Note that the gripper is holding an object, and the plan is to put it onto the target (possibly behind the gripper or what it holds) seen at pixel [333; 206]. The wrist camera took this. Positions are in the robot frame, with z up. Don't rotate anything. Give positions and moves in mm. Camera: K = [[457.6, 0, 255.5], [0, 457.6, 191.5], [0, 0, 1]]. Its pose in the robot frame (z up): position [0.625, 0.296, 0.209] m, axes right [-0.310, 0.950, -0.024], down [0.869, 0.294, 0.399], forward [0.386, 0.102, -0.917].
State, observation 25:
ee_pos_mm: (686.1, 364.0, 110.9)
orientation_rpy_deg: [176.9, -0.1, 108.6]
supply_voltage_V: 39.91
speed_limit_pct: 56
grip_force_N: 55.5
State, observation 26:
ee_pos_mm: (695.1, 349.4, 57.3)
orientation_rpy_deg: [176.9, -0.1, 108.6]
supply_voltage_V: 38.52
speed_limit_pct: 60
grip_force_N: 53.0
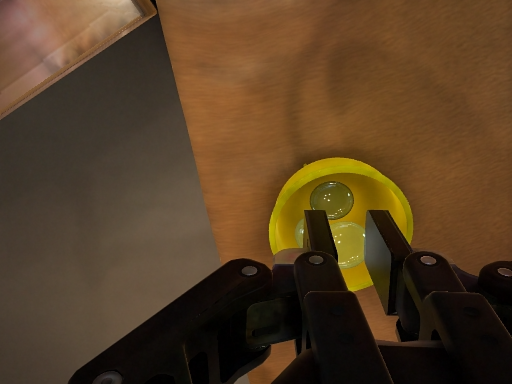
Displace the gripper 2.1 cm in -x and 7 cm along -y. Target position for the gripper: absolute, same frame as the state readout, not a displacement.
(674.1, 279.4, 57.3)
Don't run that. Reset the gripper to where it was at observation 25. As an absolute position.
(686.1, 364.0, 110.9)
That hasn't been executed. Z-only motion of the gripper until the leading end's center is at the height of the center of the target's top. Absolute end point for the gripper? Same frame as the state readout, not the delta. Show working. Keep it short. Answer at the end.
Now at (695.1, 349.4, 57.3)
Move by (0.0, 0.0, -35.3)
x: 695.1 + 0.0 = 695.1
y: 349.4 + 0.0 = 349.4
z: 57.3 - 35.3 = 22.0
So: (695.1, 349.4, 22.0)
